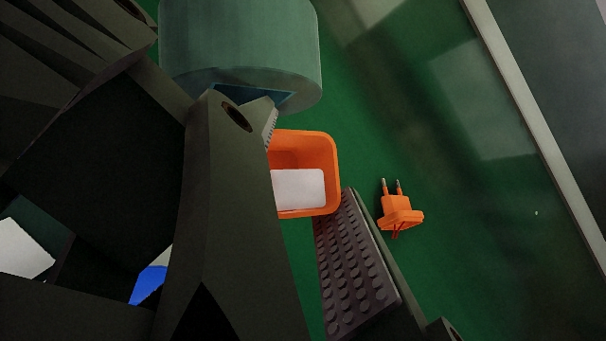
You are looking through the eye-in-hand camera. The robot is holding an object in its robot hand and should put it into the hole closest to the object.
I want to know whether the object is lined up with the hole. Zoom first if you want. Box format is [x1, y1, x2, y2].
[150, 0, 480, 330]
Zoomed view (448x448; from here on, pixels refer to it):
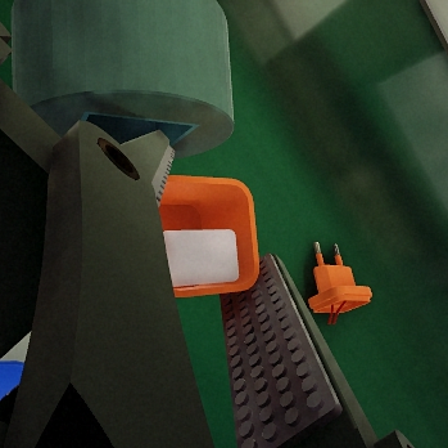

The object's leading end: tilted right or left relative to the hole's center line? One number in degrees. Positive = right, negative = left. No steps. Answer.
-1

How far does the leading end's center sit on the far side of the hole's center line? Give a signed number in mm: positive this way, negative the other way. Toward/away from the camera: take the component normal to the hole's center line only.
-14

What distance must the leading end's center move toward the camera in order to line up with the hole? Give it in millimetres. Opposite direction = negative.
-14

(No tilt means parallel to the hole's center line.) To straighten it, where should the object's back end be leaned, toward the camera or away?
It should be leaned away from the camera.

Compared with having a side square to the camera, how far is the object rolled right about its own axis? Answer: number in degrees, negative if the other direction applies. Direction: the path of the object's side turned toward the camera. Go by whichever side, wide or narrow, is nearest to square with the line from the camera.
+27

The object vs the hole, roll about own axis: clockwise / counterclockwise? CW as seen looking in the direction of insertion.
clockwise
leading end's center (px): [179, 189]
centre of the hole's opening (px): [129, 136]
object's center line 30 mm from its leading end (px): [186, 285]
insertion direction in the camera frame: [-0.06, -0.99, 0.08]
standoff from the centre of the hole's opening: 22 mm
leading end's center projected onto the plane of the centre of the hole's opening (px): [175, 122]
